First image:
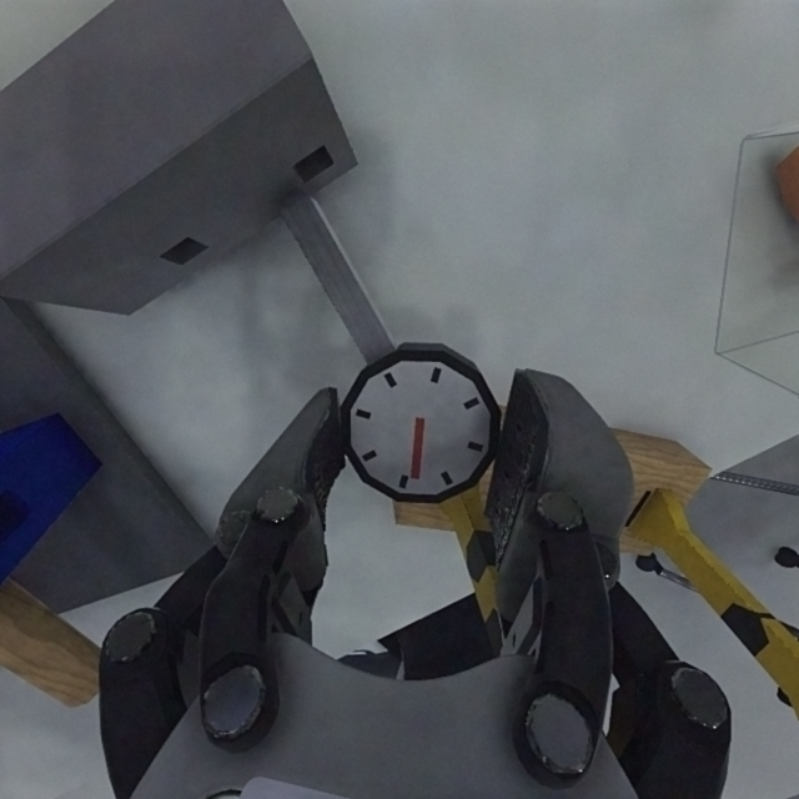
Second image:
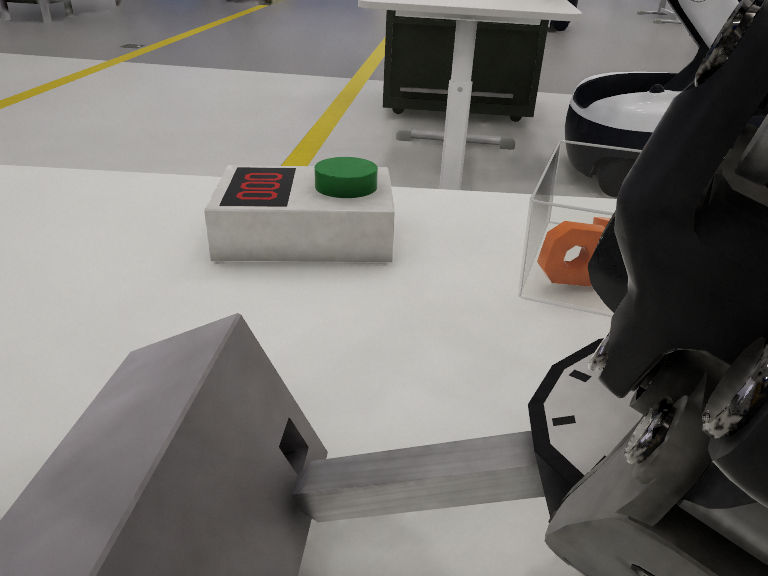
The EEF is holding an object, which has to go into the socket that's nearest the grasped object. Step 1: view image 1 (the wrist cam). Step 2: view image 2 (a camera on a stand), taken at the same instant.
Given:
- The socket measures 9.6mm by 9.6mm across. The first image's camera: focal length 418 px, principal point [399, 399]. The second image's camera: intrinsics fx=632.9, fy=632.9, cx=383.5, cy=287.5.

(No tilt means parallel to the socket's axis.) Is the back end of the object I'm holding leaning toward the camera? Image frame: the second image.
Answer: No.

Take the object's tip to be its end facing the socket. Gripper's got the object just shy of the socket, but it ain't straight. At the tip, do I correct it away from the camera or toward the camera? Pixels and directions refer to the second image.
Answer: Away

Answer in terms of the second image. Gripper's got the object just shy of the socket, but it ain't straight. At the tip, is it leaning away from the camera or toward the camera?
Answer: Toward

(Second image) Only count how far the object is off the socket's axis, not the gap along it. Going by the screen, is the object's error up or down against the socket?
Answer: The error is down on the screen.

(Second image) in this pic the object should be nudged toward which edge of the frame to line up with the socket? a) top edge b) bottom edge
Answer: a

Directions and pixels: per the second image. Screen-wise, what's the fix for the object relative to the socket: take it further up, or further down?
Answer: Take it further up on the screen.

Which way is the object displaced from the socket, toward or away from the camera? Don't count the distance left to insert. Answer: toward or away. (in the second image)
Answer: toward

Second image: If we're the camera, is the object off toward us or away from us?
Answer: toward us

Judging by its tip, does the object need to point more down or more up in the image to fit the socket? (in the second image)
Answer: down

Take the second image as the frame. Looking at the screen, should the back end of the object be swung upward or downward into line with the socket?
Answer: upward
